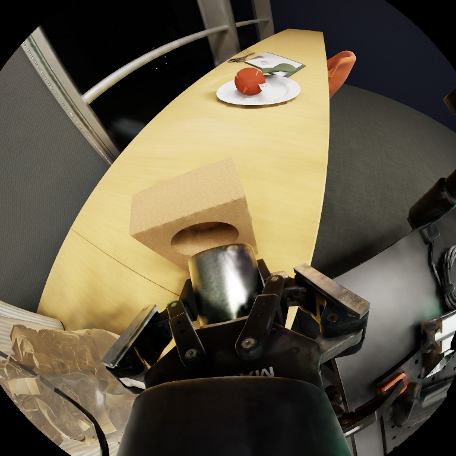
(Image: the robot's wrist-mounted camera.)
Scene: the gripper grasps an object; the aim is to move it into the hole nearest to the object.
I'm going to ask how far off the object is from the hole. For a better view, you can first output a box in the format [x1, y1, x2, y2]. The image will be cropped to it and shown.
[120, 180, 280, 340]
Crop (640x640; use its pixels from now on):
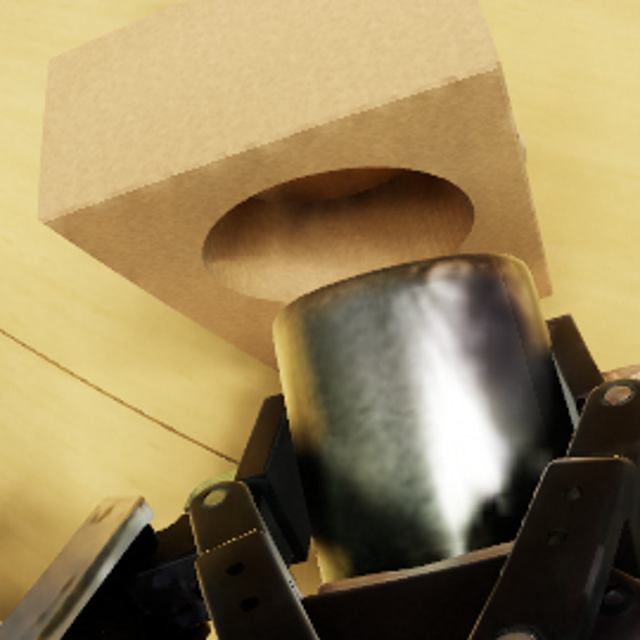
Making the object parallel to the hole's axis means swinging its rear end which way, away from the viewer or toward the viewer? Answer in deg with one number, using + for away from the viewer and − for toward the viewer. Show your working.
If it were straight, the object would be seen about 68° from end-on
It's seen about 79° from end-on
Its rear end leans 79 - 68 = 11° away from the viewer, so its leading end points toward the viewer
Final answer: -11
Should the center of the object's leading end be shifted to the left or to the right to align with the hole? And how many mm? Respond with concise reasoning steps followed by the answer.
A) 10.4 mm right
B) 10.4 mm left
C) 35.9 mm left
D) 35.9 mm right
Leading end at (399, 291), hole at (340, 244)
Gap along the axis ≈ 10.9 mm
Pushed straight in, it lands at (389, 247)
Its miss has a component of 47.6 px to the right
Scale that way ≈ 4.56 px/mm
Offset = 47.6 / 4.56 = 10.4 mm
Final answer: B
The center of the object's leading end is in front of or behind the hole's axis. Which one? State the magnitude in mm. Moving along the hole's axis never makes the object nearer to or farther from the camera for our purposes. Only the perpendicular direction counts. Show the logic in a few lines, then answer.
Leading end at (399, 291), hole at (340, 244)
Gap along the axis ≈ 10.9 mm
Pushed straight in, it lands at (389, 247)
Its miss has a component of 12.7 px away from the viewer
Scale that way ≈ 1.99 px/mm
Offset = 12.7 / 1.99 = 6.4 mm
Final answer: 6.4 mm behind
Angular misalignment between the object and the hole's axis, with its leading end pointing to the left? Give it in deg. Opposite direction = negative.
1
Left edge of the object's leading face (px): (272, 319)
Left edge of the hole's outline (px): (205, 271)
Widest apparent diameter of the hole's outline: 275 px
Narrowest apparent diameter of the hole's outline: 127 px
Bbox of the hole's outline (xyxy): [202, 166, 473, 301]
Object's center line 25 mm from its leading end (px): (426, 403)
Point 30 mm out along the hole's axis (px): (366, 376)
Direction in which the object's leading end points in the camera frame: [-0.23, -0.92, 0.31]
